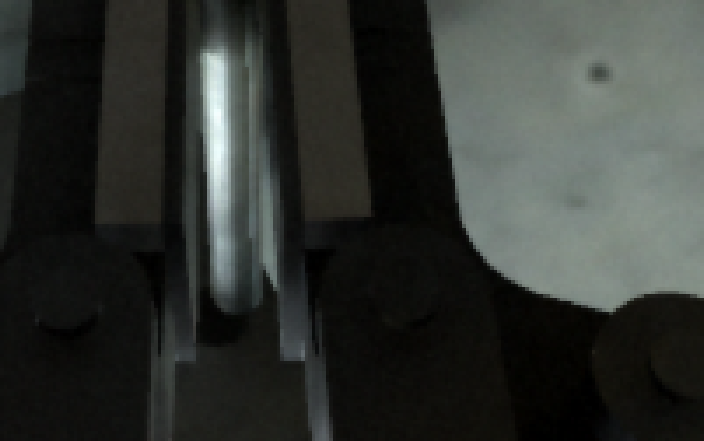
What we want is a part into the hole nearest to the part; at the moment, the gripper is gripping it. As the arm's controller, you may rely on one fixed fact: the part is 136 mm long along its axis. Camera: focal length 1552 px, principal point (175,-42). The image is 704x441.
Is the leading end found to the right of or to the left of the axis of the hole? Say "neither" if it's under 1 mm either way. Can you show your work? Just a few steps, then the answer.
Leading end at (237,293), hole at (215,315)
Gap along the axis ≈ 1.7 mm
Pushed straight in, it lands at (237,302)
Its miss has a component of 22.3 px to the right
Scale that way ≈ 8.68 px/mm
Offset = 22.3 / 8.68 = 2.6 mm
So: Right
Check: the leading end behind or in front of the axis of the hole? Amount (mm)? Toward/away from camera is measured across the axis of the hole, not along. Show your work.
Leading end at (237,293), hole at (215,315)
Gap along the axis ≈ 1.7 mm
Pushed straight in, it lands at (237,302)
Its miss has a component of 11.4 px away from the viewer
Scale that way ≈ 7.19 px/mm
Offset = 11.4 / 7.19 = 1.6 mm
So: Behind, 1.6 mm
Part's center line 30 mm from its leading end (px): (231,111)
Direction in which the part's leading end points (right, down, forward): [0.05, 0.76, 0.64]
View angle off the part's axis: 38°
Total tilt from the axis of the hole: 1°
